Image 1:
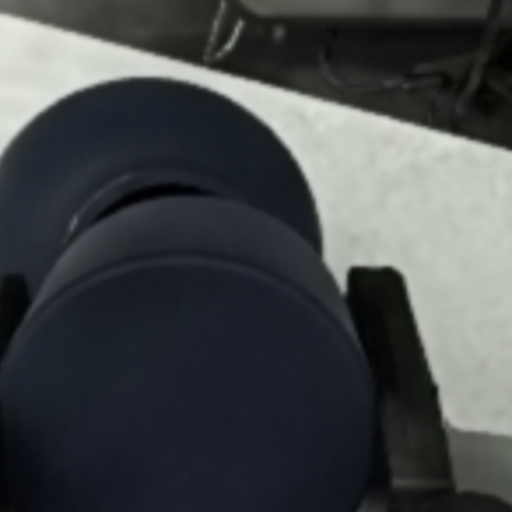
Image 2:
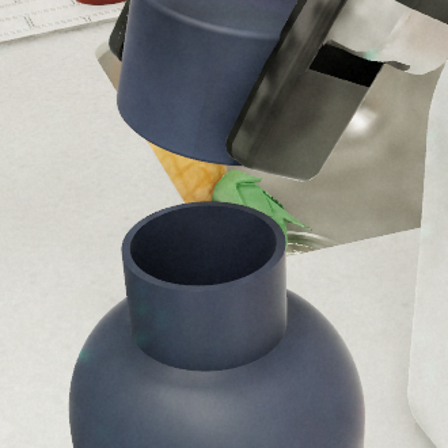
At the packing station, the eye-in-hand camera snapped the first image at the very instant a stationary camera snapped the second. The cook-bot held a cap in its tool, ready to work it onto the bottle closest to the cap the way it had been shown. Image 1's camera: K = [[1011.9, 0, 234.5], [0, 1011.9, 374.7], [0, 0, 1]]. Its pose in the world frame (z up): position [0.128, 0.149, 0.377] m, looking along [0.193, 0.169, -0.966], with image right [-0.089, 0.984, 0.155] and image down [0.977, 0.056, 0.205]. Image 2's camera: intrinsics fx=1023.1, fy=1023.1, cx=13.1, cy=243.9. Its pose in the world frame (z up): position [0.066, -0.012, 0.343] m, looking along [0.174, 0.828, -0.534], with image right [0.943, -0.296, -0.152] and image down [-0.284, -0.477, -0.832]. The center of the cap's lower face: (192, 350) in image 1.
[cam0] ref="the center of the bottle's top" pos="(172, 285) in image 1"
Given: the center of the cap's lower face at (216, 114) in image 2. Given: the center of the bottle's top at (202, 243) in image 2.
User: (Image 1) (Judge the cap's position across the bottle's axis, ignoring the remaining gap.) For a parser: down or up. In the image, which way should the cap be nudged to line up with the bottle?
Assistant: up
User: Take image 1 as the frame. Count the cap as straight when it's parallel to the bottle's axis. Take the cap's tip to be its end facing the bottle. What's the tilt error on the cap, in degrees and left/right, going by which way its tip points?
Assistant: 8° right
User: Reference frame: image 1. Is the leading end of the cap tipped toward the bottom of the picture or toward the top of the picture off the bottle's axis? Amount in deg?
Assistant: 10 degrees up
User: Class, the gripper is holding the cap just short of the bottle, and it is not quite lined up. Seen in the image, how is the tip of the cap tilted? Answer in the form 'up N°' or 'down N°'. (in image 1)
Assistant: up 10°
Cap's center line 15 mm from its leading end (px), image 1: (188, 395)
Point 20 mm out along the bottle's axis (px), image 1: (186, 302)
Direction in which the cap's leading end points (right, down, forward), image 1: [-0.01, -0.38, 0.93]
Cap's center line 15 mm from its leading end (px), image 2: (230, 49)
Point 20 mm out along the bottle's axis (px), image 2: (197, 165)
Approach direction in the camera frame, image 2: [0.15, 0.83, 0.53]
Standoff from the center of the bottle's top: 30.6 mm
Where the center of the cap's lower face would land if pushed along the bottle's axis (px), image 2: (222, 236)
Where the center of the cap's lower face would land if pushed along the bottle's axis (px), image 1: (171, 316)
